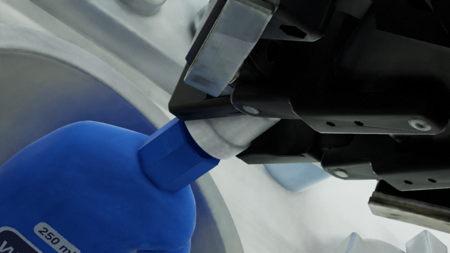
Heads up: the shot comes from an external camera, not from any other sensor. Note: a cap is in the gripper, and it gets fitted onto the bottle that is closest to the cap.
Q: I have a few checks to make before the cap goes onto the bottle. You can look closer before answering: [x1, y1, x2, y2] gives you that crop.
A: [130, 60, 260, 190]
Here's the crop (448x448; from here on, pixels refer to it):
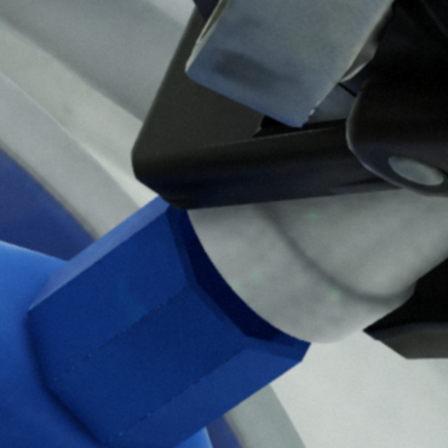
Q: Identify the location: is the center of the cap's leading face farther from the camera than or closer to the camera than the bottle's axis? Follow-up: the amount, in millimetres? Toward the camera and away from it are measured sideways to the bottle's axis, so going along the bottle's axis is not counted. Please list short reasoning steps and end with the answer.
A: Leading end at (274, 223), bottle at (246, 266)
Gap along the axis ≈ 2.7 mm
Pushed straight on, it lands at (253, 237)
Its miss has a component of 21.9 px farther from the camera
Scale that way ≈ 5.61 px/mm
Offset = 21.9 / 5.61 = 3.9 mm
Answer: farther, 3.9 mm
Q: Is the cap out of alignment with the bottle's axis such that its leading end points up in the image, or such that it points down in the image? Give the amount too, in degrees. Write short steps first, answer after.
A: Leading end at (274, 223)
10 mm back along its center line: (352, 171)
If it were straight, that would be at (351, 168)
The difference has a component of 3.2 px down in the image
At about 11.0 px/mm, that's 3.2 / 11.0 = 0.3 mm
Its back end leans asin(0.3 / 10) = 2° that way, so its leading end points up in the image
Answer: up, 2 degrees
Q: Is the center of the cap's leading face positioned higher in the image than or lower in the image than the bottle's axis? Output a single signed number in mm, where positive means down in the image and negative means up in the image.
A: -1.8
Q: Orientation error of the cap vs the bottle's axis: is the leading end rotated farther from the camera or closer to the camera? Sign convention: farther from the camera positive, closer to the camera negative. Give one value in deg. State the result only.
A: 1
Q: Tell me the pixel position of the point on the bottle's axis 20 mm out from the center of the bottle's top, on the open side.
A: (403, 155)
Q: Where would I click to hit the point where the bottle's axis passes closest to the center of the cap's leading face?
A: (267, 251)
